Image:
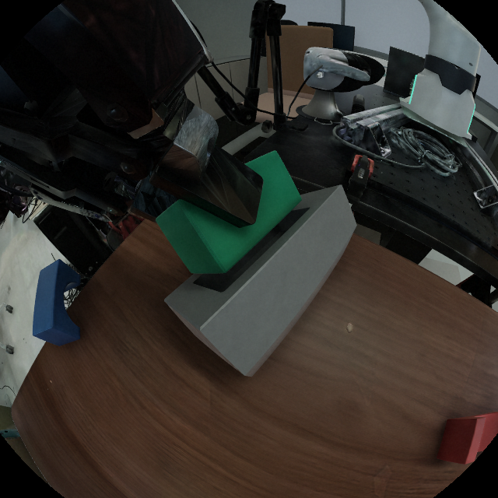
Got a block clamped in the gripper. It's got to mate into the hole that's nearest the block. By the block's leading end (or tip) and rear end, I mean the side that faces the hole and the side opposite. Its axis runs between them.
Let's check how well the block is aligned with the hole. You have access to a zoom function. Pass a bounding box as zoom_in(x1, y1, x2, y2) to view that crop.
zoom_in(150, 140, 380, 370)
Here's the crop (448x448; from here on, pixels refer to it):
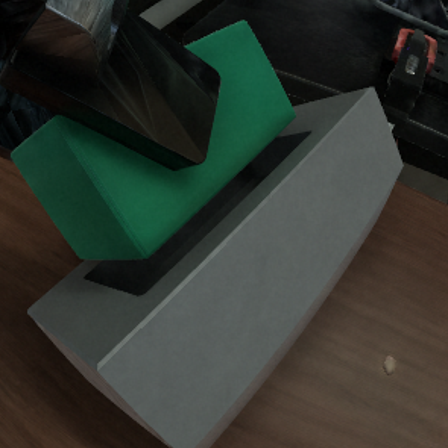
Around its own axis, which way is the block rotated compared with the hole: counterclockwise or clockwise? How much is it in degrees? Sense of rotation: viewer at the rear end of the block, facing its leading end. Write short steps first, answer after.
Across its leading end, its midline runs from (108, 261) to (259, 128)
Matched to the hole, that would run from (101, 261) to (267, 125)
So it's rolled about 6° counterclockwise
Answer: Counterclockwise, 6 degrees
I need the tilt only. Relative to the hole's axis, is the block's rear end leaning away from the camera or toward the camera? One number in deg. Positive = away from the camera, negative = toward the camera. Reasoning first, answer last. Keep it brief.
If it were straight, the block would be seen about 74° from end-on
It's seen about 75° from end-on
Its rear end leans 75 - 74 = 1° away from the camera, so its leading end points toward the camera
Answer: 1
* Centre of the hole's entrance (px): (202, 201)
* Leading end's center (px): (197, 182)
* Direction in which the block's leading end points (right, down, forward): [0.48, 0.82, 0.31]
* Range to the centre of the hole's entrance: 9.8 cm
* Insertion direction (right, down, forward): [0.49, 0.81, 0.33]
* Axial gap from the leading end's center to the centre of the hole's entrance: 4.2 mm
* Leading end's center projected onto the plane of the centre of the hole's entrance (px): (205, 197)
